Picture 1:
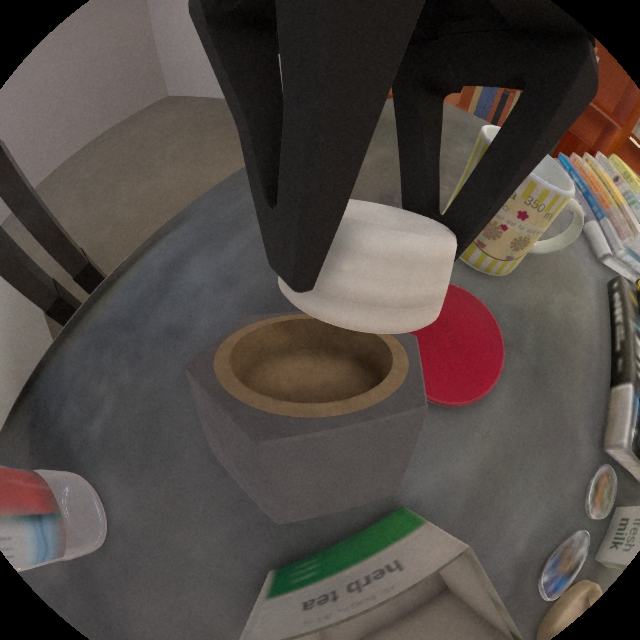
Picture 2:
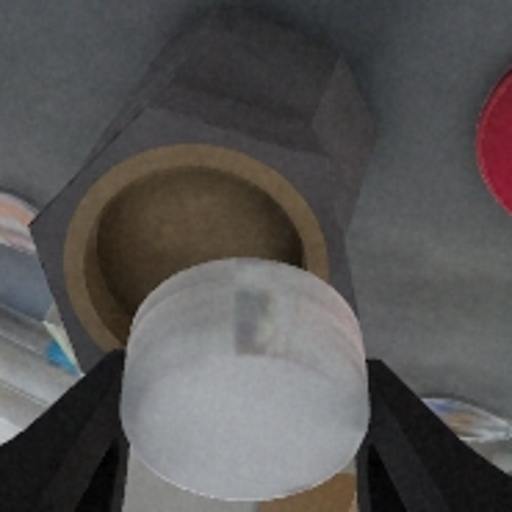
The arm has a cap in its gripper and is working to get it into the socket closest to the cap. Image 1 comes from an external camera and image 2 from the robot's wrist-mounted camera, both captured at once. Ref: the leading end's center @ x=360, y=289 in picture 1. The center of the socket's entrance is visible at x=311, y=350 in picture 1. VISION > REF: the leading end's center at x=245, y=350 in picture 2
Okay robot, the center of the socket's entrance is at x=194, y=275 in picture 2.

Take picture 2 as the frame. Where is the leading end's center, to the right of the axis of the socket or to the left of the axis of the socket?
right
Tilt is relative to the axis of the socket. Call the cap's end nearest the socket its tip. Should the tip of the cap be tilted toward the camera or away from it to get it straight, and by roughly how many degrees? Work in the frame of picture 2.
Away from the camera, 11°
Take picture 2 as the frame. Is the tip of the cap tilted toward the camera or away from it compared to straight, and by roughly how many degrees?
Toward the camera, 11°
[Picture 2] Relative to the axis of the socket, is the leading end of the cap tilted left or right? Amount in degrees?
1° left
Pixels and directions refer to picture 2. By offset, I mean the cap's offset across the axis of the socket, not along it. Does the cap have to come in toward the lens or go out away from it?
in
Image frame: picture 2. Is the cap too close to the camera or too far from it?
Too far
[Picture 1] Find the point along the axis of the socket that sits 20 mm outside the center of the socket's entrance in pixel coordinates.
x=311, y=280
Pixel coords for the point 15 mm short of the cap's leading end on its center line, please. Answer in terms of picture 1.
x=371, y=232
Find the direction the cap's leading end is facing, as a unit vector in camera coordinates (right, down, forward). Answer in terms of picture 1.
[-0.11, 0.84, 0.53]
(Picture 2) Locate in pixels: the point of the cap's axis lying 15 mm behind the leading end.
x=244, y=410
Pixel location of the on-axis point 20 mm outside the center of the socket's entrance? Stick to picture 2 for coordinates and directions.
x=184, y=321
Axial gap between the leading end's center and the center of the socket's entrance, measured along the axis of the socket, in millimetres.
18.0 mm
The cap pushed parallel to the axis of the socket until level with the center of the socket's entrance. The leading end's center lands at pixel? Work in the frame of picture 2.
x=246, y=306
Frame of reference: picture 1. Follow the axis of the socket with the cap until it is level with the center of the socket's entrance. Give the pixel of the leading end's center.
x=355, y=350
